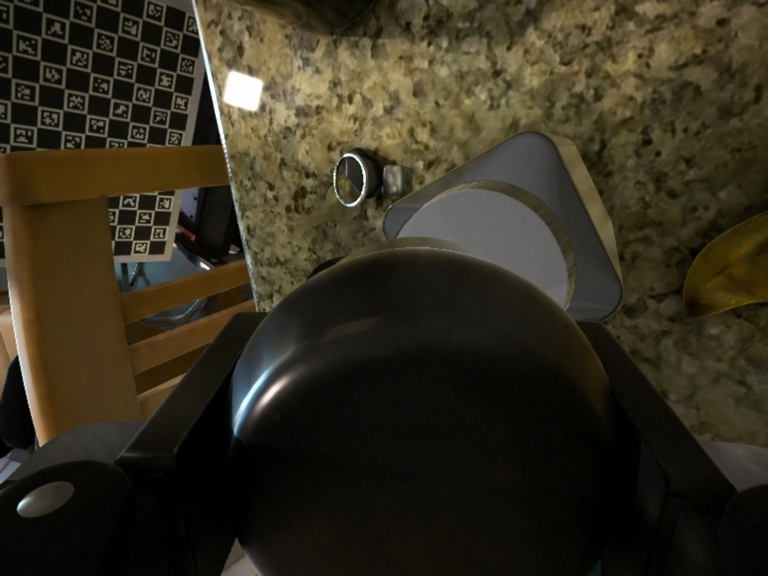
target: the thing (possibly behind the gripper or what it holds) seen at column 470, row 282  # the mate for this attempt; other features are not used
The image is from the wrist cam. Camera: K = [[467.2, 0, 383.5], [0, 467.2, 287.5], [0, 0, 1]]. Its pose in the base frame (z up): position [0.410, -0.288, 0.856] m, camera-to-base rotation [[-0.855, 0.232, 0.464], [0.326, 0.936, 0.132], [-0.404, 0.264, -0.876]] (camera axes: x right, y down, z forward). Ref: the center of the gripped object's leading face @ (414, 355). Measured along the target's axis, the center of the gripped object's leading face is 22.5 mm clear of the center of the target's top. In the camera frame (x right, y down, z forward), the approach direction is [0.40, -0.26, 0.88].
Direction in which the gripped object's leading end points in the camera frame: [0.06, -0.28, 0.96]
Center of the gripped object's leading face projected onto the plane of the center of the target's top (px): (447, 318)
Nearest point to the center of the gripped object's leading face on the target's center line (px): (441, 313)
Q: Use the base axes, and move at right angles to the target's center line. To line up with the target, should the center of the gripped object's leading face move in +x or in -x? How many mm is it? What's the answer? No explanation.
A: -x, 8.1 mm
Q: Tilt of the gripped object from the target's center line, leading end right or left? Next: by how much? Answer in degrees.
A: Left, 20 degrees
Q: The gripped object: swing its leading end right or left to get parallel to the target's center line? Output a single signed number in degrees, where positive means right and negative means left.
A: 20
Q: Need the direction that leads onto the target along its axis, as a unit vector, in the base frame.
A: [0.00, 0.00, -1.00]
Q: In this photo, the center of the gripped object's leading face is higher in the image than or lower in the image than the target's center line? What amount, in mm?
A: Lower, 9.4 mm
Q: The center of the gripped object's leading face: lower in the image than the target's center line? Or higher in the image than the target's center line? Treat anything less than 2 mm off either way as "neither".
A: Lower
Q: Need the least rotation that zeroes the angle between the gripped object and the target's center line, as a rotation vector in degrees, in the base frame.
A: [7, 19, 0]
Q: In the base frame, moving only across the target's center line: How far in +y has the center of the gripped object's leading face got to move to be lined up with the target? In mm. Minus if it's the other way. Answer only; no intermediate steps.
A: -7.0
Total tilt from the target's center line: 20 degrees
